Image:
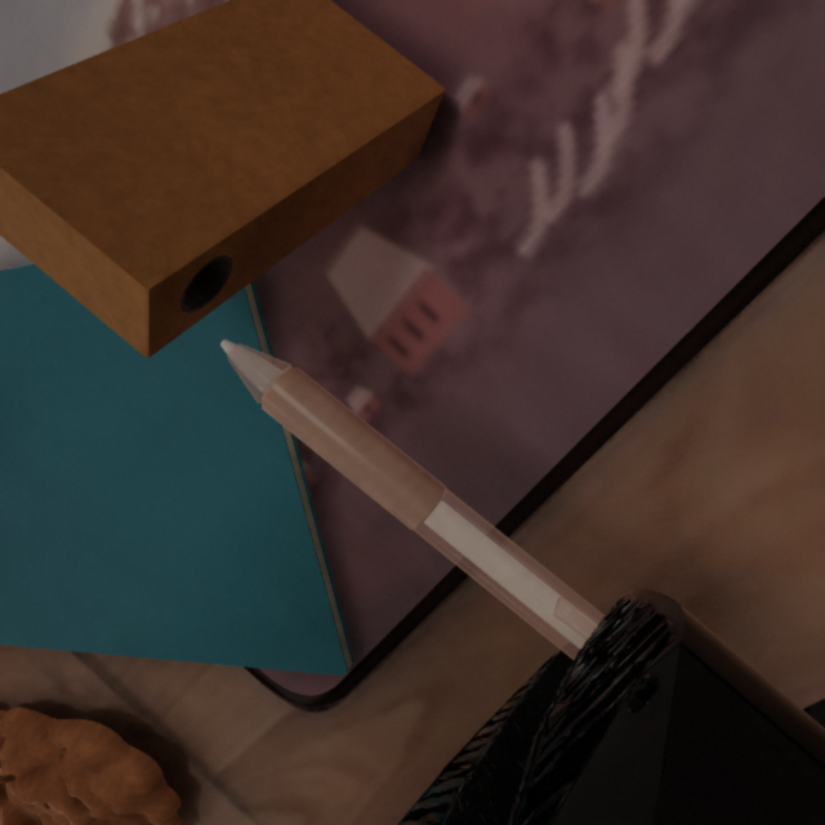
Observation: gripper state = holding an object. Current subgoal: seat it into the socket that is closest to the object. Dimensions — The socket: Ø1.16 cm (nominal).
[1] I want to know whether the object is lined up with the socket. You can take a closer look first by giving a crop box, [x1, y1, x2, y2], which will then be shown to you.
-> [90, 200, 360, 470]
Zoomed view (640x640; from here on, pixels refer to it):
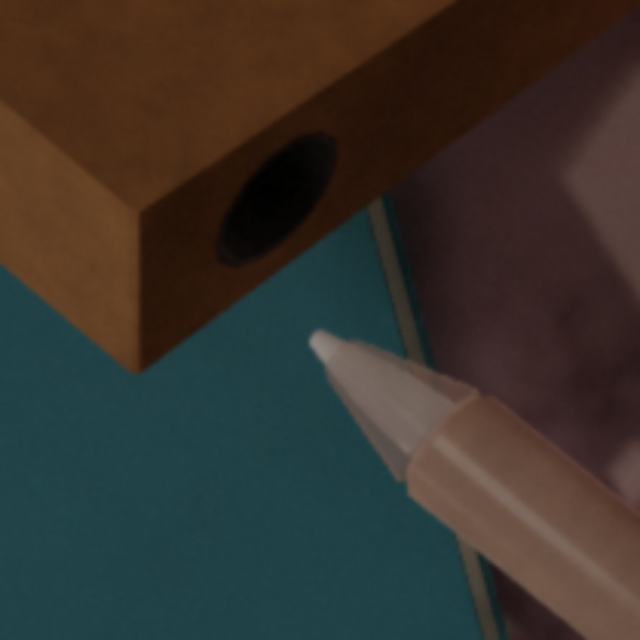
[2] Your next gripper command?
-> Shift the object 6.4 mm up in the image and 7.1 mm closer to the camera. Then slide it straight in.
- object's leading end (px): (314, 336)
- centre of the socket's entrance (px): (278, 200)
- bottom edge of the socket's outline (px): (228, 257)
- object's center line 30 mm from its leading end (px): (602, 566)
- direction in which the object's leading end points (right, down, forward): [-0.78, -0.62, 0.07]
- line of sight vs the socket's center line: 67 degrees
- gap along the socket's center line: 6.7 mm
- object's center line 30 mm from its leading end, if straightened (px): (598, 570)
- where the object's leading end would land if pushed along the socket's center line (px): (252, 285)
